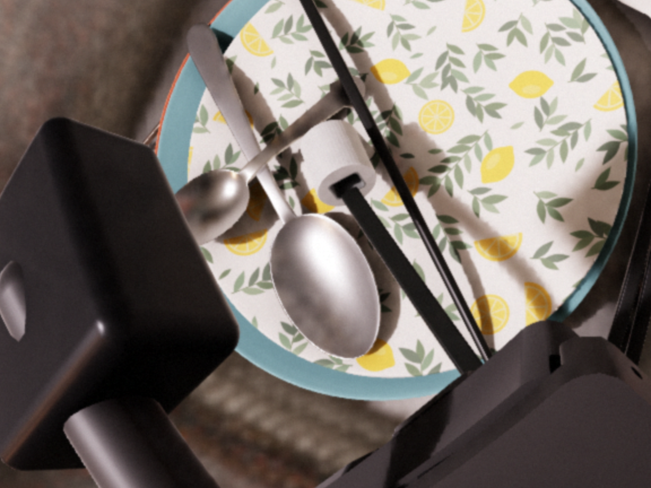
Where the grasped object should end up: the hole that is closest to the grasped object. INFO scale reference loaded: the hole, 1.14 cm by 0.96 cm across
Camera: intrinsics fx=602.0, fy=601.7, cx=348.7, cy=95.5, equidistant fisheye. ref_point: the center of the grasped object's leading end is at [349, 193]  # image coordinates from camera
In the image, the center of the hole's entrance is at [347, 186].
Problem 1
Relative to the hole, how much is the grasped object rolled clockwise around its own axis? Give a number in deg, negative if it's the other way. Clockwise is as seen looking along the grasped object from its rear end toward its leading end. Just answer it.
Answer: +7

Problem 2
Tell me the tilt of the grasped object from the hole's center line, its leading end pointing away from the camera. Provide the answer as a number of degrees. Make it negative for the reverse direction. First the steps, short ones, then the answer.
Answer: If it were straight, the grasped object would be seen about 53° from end-on
It's seen about 53° from end-on
Its rear end leans 53 - 53 = 0°
Answer: 0

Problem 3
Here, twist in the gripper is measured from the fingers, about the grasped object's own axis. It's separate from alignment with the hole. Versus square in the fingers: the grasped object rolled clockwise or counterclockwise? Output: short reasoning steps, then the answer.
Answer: Across its leading end, its midline runs from [341, 198] to [357, 188]
Square in the fingers, that would run from [343, 200] to [355, 186]
So it's rolled about 27° clockwise
Answer: Clockwise

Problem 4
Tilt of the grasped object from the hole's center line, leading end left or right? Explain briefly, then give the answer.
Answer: Leading end at [349, 193]
50 mm back along its center line: [419, 295]
If it were straight, that would be at [398, 307]
The difference has a component of 24.2 px right
At about 3.13 px/mm, that's 24.2 / 3.13 = 7.7 mm
Its rear end leans asin(7.7 / 50) = 9° that way, so its leading end points left
Answer: Left

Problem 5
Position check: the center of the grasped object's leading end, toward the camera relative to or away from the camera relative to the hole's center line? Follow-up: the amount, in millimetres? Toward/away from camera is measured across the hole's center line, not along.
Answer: Away, 0.7 mm

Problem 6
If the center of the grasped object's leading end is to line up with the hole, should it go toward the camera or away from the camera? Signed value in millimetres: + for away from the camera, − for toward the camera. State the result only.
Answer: -0.7
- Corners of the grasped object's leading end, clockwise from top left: [339, 194], [355, 184], [359, 192], [343, 202]
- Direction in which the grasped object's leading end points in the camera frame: [-0.45, -0.55, 0.70]
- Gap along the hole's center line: 3.1 mm
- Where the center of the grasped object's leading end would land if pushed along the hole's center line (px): [346, 187]
